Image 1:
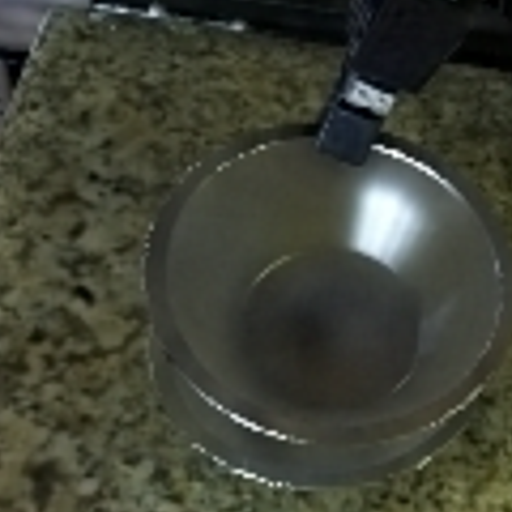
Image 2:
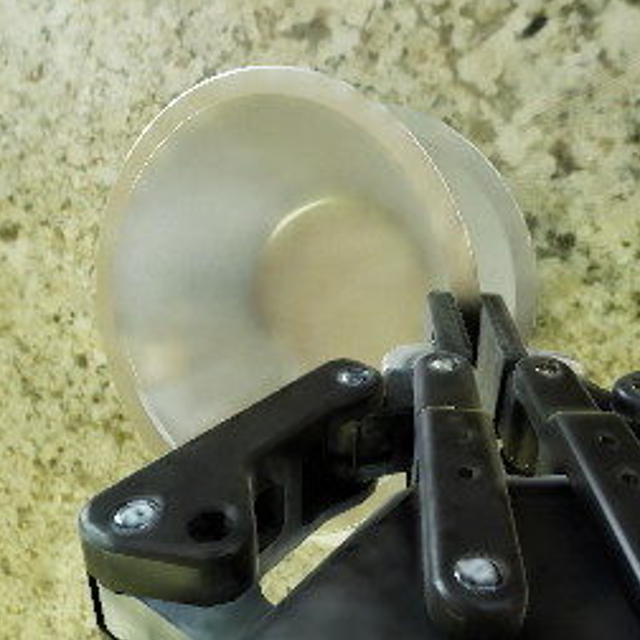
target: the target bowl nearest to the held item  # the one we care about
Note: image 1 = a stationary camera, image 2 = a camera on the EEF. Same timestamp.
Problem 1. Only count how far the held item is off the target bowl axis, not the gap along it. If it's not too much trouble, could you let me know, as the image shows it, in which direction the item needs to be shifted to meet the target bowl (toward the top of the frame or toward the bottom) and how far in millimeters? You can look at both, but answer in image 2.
Toward the top of the frame, 1.6 mm
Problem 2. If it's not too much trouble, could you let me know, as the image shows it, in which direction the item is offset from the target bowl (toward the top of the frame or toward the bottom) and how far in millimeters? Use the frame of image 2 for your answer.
Toward the bottom of the frame, 1.6 mm
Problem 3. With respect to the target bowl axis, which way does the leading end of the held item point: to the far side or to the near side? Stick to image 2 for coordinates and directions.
Near side
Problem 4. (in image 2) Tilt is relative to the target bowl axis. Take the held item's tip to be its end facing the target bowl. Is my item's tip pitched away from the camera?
No.
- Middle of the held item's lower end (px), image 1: (328, 330)
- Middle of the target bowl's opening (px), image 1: (323, 340)
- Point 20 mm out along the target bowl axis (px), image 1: (326, 311)
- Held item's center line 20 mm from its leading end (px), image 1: (332, 307)
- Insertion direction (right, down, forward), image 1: [-0.18, 0.59, 0.79]
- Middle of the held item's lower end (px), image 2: (341, 298)
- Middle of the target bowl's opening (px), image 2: (346, 293)
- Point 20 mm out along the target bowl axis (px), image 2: (325, 296)
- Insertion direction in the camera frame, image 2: [0.30, -0.11, 0.95]
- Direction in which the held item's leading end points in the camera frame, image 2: [0.44, -0.13, 0.89]
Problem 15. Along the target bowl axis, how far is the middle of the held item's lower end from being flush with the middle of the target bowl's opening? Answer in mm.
Can't tell exactly at this size: roughly 0 to 14 mm. A closer look would settle it.
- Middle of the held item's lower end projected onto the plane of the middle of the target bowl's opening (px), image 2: (347, 297)
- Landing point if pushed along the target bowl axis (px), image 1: (327, 339)
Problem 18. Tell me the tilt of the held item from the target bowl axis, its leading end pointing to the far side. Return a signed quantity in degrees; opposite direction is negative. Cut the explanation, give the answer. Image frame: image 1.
9
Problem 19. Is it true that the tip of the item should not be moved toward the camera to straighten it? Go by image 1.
No
